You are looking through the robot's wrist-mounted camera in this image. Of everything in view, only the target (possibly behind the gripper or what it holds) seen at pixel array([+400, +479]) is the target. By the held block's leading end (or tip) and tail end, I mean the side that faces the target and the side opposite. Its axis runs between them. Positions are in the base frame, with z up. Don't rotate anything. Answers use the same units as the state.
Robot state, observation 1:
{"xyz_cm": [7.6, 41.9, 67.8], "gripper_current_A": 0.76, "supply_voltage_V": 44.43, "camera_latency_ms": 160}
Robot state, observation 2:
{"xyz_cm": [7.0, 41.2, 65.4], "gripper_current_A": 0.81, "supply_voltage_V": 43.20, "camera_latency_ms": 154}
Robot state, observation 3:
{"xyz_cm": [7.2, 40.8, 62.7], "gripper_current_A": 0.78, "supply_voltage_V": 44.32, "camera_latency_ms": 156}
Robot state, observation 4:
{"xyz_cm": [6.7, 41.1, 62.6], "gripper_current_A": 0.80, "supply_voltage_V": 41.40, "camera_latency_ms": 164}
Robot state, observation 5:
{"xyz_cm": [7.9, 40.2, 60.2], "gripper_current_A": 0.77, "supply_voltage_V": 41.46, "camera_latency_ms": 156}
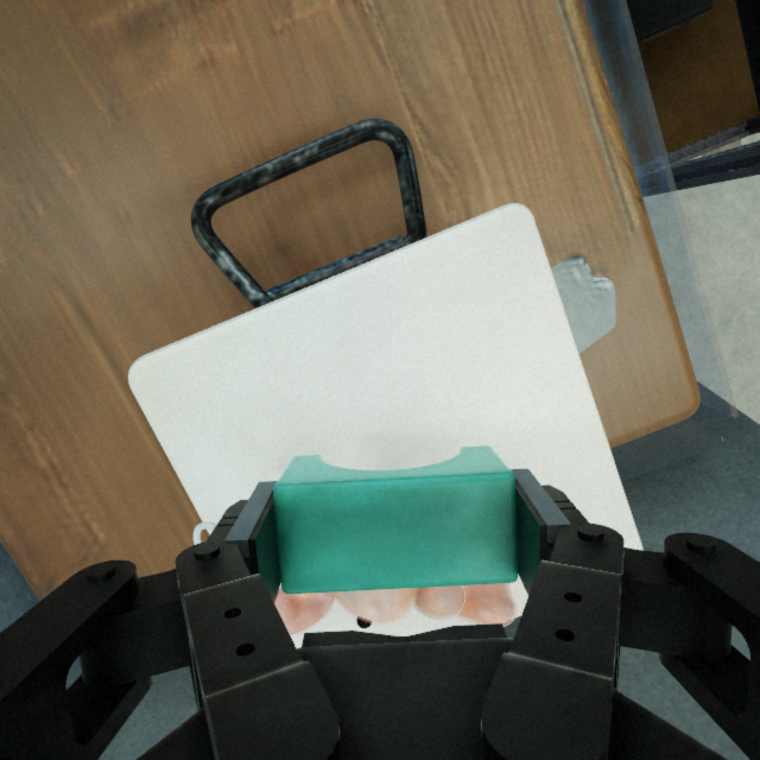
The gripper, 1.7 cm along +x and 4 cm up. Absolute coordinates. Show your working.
Now at [7.9, 40.2, 60.2]
Move by [1.7, 0.0, 4.0]
x: 7.9 + 1.7 = 9.6
y: 40.2 + 0.0 = 40.2
z: 60.2 + 4.0 = 64.2
Answer: [9.6, 40.2, 64.2]
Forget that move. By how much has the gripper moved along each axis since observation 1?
[0.3, -1.7, -7.6]
